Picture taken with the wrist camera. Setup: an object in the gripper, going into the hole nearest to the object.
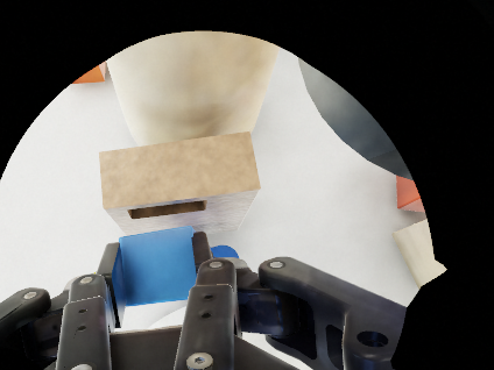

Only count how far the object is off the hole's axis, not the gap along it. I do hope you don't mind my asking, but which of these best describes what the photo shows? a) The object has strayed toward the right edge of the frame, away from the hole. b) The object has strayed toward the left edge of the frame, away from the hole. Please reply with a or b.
b
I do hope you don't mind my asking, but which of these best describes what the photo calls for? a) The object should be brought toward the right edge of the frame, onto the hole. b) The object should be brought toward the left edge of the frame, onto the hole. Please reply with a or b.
a
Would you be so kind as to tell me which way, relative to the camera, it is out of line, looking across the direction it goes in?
Toward the camera
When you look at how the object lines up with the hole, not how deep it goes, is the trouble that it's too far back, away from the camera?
No
